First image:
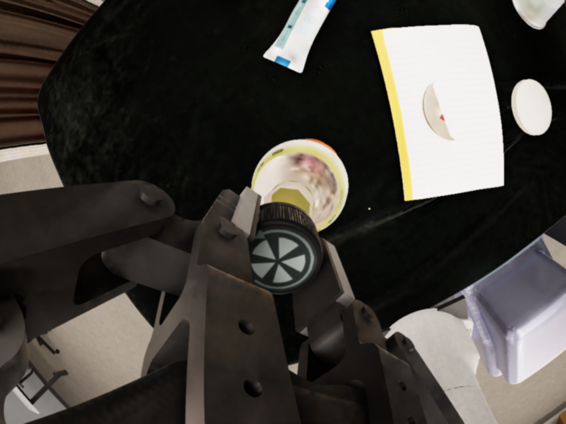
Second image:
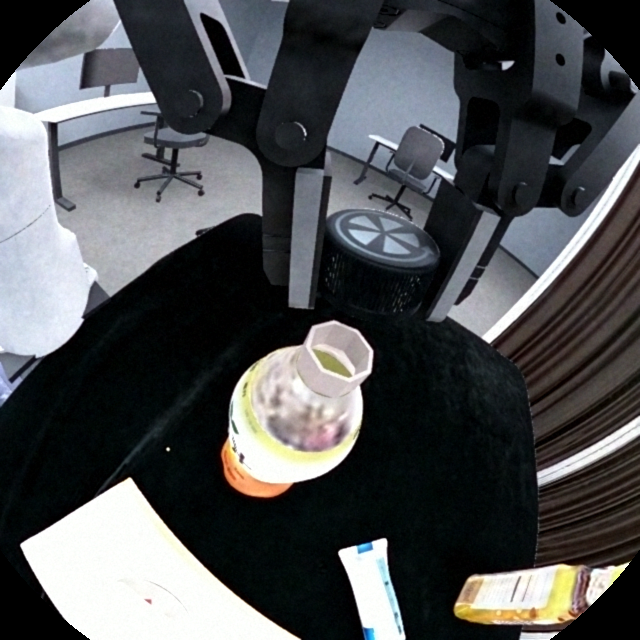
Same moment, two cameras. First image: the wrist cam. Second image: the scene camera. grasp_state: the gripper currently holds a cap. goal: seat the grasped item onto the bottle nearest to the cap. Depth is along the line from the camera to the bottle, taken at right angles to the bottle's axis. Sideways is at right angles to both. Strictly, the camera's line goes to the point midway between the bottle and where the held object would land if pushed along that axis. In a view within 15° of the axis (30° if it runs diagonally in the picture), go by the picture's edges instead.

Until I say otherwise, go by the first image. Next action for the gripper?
Swing the cap's rear end 12° to the left, pivoting on its leading end. Shift the cap 2.1 mm to the left and 4.1 mm nearer to the camera. Then slide it straight on.
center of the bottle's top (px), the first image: (287, 210)
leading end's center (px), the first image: (277, 239)
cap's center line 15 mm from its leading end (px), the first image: (278, 259)
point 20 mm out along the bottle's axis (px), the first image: (280, 222)
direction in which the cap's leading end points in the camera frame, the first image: [-0.02, -0.38, 0.92]
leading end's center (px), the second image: (369, 281)
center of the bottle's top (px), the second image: (341, 349)
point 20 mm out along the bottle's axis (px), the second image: (367, 310)
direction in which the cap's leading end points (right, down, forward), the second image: [-0.13, 0.67, 0.73]
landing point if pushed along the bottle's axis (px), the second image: (333, 339)
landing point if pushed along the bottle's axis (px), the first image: (287, 218)
